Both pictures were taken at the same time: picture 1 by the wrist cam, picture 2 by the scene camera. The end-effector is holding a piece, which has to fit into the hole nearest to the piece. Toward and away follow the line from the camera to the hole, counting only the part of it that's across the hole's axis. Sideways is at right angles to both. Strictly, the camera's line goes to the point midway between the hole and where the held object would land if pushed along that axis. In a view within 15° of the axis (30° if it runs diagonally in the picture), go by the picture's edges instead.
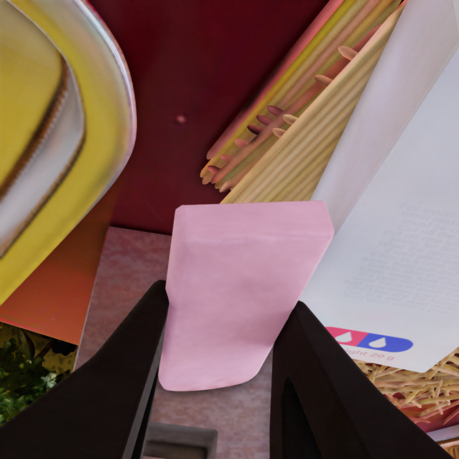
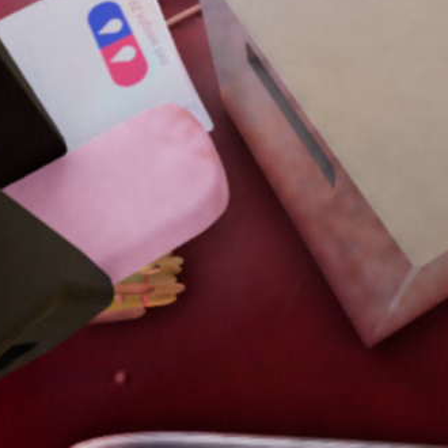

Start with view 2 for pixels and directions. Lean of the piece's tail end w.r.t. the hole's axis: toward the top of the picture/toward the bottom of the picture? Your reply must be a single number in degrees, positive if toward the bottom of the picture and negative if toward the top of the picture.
1.2
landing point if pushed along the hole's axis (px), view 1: x=198, y=392
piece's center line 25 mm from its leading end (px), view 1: x=218, y=335
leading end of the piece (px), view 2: x=211, y=141
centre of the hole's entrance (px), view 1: x=167, y=440
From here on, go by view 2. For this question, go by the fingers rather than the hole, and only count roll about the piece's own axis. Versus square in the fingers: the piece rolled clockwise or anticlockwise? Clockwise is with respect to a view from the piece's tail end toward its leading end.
anticlockwise
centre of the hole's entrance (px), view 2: x=286, y=108
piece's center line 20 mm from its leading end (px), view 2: x=113, y=198
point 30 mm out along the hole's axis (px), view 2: x=117, y=201
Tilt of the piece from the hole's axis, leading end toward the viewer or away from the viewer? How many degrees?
1.4° toward
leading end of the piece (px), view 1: x=204, y=377
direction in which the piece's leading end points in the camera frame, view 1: [-0.16, 0.57, 0.81]
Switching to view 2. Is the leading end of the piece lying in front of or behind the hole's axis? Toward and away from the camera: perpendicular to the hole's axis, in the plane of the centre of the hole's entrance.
behind
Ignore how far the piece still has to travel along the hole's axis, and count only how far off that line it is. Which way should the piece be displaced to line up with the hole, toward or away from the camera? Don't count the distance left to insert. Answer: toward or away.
toward
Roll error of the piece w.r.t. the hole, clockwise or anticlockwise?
anticlockwise
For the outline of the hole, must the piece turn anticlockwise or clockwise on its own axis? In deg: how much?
13.6° clockwise
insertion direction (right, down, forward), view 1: [-0.16, 0.54, 0.82]
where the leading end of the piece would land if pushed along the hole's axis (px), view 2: x=268, y=111
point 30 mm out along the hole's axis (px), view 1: x=177, y=407
